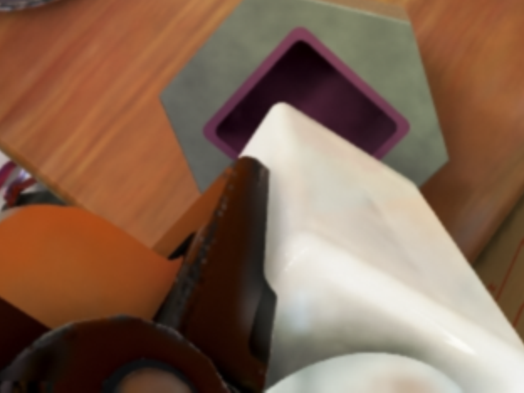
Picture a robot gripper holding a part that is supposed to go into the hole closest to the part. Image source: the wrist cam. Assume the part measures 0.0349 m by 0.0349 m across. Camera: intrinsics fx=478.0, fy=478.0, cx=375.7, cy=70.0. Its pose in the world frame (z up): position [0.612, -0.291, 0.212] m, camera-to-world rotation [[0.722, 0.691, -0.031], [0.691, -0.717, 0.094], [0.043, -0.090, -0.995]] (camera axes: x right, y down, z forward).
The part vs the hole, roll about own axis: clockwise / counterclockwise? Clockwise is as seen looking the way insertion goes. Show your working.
Across its leading end, its midline runs from (227, 172) to (373, 256)
Matched to the hole, that would run from (236, 161) to (366, 266)
So it's rolled about 8° counterclockwise
So: counterclockwise
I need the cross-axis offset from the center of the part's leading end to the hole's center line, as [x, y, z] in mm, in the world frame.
[-5.4, -1.0, 0.9]
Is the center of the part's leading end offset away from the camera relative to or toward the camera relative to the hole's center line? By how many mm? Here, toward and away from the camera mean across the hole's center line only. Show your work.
Leading end at (303, 215), hole at (306, 129)
Gap along the axis ≈ 38.5 mm
Pushed straight in, it lands at (323, 140)
Its miss has a component of 5.5 px away from the camera
Scale that way ≈ 3.34 px/mm
Offset = 5.5 / 3.34 = 1.6 mm
So: away, 1.6 mm
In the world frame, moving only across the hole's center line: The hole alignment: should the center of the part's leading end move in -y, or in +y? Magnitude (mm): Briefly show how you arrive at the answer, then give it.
Move right ≈ -5.3 mm, along [0.89, 0.46, -0.07]
Move away from the camera ≈ -1.6 mm, along [0.41, -0.85, -0.34]
y: -5.3 × 0.46 + -1.6 × -0.85 = -1.1 mm
So: -y, 1.1 mm
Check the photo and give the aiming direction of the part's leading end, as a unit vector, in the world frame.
[-0.22, -0.01, -0.97]
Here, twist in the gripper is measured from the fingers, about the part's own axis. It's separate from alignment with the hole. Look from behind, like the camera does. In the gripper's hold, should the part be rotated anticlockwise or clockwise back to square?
It should be rotated clockwise by 10 degrees.
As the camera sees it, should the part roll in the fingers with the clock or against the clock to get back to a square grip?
with the clock
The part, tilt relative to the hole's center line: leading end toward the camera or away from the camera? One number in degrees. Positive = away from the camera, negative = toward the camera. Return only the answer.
+14
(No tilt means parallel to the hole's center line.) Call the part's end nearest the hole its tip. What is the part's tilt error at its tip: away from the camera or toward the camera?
The tip is off by 14° away from the camera.
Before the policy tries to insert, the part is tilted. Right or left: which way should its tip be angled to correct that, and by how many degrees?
Right, 8 degrees
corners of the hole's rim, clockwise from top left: (300, 36), (401, 127), (311, 213), (211, 131)
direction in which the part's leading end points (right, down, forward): [-0.21, -0.06, 0.98]
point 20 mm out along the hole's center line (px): (294, 161)
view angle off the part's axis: 20°
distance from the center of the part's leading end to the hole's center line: 5.5 mm
